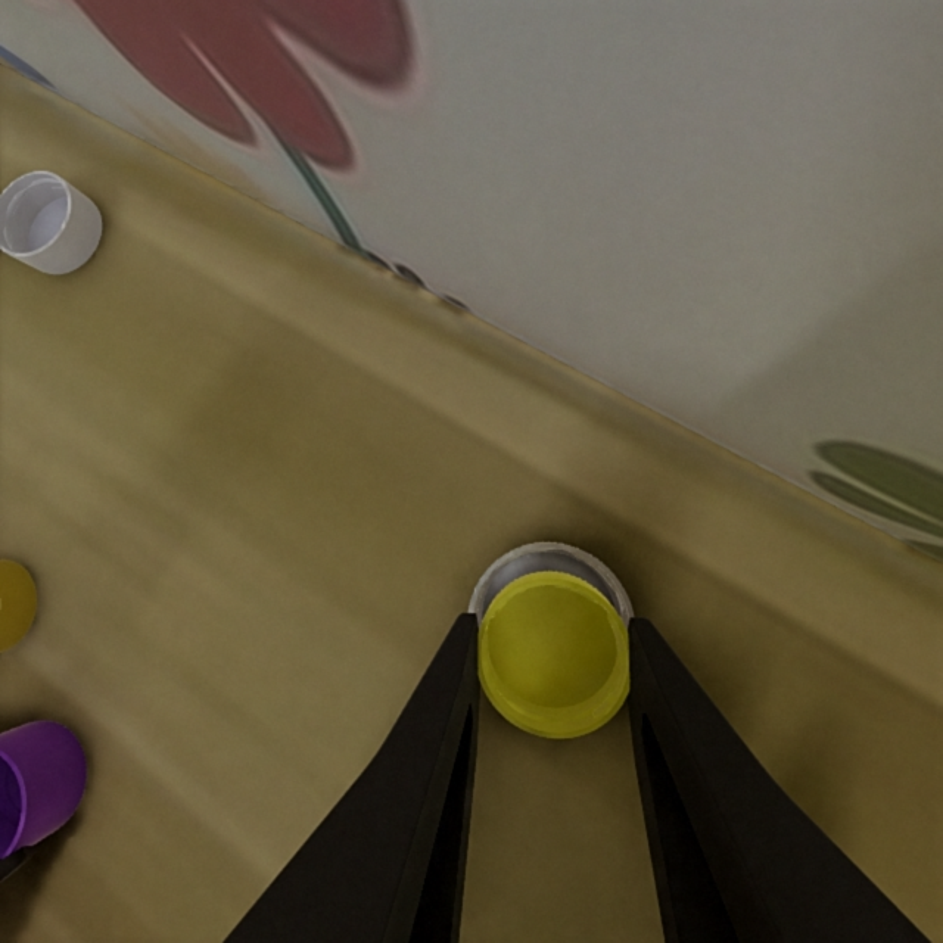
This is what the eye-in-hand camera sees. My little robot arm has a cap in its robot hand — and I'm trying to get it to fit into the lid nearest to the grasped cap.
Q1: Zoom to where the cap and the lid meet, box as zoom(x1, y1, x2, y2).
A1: zoom(400, 570, 730, 900)
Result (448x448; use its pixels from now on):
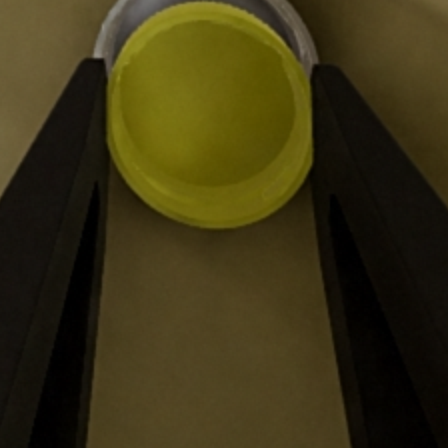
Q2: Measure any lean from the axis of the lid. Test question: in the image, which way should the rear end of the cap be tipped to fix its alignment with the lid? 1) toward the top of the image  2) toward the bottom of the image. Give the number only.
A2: 1
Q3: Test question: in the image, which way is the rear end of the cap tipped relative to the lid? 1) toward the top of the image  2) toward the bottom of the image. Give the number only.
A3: 2
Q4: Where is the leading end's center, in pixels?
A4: [205, 94]
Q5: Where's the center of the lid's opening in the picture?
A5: [203, 77]
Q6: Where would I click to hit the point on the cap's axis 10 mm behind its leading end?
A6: [208, 117]
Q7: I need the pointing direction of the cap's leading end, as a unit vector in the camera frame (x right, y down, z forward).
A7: [0.14, 0.06, 0.99]
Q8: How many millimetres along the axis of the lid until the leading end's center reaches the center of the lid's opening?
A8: Hard to tell when looking along the axis: about 2 to 14 mm. A look from the side would help.
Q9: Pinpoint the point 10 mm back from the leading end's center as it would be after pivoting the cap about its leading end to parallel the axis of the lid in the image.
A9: [208, 112]
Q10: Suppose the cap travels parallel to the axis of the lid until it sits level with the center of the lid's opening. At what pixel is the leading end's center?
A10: [203, 78]
